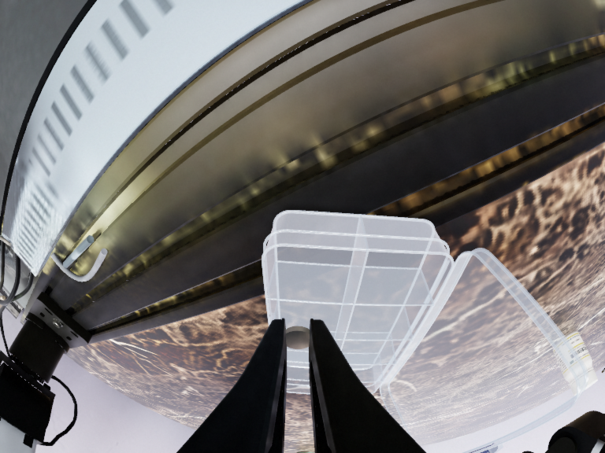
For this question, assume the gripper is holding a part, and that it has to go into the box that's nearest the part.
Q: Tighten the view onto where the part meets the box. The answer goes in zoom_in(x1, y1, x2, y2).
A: zoom_in(190, 230, 370, 410)
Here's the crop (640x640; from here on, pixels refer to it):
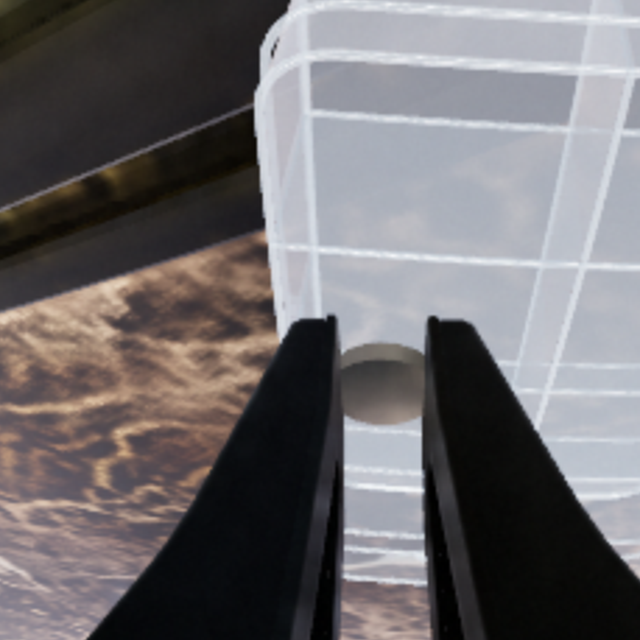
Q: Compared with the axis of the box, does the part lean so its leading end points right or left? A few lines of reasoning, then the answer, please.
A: Leading end at [383, 368]
10 mm back along its center line: [381, 440]
If it were straight, that would be at [375, 446]
The difference has a component of 5.9 px right
At about 9.6 px/mm, that's 5.9 / 9.6 = 0.6 mm
Its tail end leans asin(0.6 / 10) = 3° that way, so its leading end points left
Final answer: left
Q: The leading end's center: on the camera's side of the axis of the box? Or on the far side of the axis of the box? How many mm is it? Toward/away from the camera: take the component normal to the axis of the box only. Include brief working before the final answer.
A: Leading end at [383, 368], box at [413, 432]
Gap along the axis ≈ 2.1 mm
Pushed straight in, it lands at [384, 353]
Its miss has a component of 76.4 px towards the camera
Scale that way ≈ 4.08 px/mm
Offset = 76.4 / 4.08 = 18.7 mm
Final answer: camera's side, 18.7 mm
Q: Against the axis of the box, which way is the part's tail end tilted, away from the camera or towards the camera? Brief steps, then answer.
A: Leading end at [383, 368]
10 mm back along its center line: [381, 440]
If it were straight, that would be at [375, 446]
The difference has a component of 5.7 px towards the camera
At about 4.24 px/mm, that's 5.7 / 4.24 = 1.3 mm
Its tail end leans asin(1.3 / 10) = 7° that way, so its leading end points away from the camera
Final answer: towards
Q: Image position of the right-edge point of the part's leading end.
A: [436, 370]
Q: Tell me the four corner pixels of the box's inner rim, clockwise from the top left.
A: [290, 375], [543, 392], [518, 477], [301, 462]
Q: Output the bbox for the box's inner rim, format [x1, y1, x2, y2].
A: [290, 375, 543, 477]
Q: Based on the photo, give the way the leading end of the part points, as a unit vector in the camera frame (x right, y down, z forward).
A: [0.00, -0.46, 0.89]
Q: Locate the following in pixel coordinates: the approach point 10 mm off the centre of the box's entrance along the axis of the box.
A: [407, 501]
